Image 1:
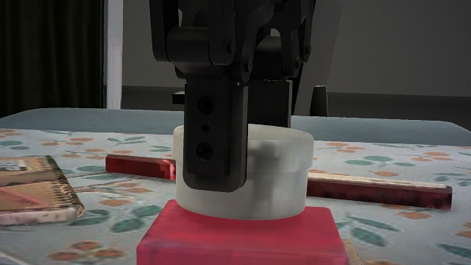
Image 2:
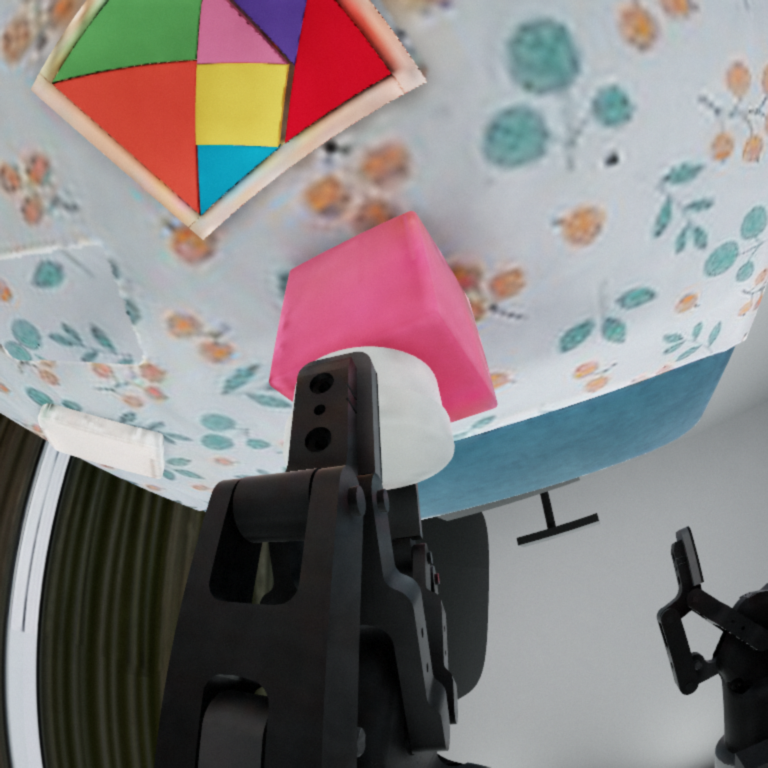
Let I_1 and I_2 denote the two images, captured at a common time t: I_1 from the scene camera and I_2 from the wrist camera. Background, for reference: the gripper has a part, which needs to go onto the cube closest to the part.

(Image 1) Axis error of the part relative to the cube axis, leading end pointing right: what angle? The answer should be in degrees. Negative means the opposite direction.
-1

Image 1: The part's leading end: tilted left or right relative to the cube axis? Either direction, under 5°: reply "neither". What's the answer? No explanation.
neither

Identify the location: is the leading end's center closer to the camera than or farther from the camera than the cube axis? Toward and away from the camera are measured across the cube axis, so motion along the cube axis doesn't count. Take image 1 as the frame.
Farther

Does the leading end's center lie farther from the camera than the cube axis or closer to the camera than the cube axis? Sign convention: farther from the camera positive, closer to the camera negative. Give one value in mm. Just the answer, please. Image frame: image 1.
15

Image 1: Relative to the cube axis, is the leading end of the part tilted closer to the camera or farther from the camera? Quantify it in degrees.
Closer, 1°
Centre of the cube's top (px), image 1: x=246, y=223
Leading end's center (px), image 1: x=240, y=205
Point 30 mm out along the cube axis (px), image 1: x=248, y=146
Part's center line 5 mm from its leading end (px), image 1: x=240, y=193
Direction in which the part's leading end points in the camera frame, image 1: [-0.05, 0.99, 0.13]
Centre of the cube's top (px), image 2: x=392, y=397
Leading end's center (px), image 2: x=366, y=390
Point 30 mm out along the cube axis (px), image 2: x=398, y=466
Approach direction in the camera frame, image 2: [-0.06, -0.81, 0.59]
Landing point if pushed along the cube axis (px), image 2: x=366, y=383
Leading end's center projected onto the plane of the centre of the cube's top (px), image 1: x=239, y=213
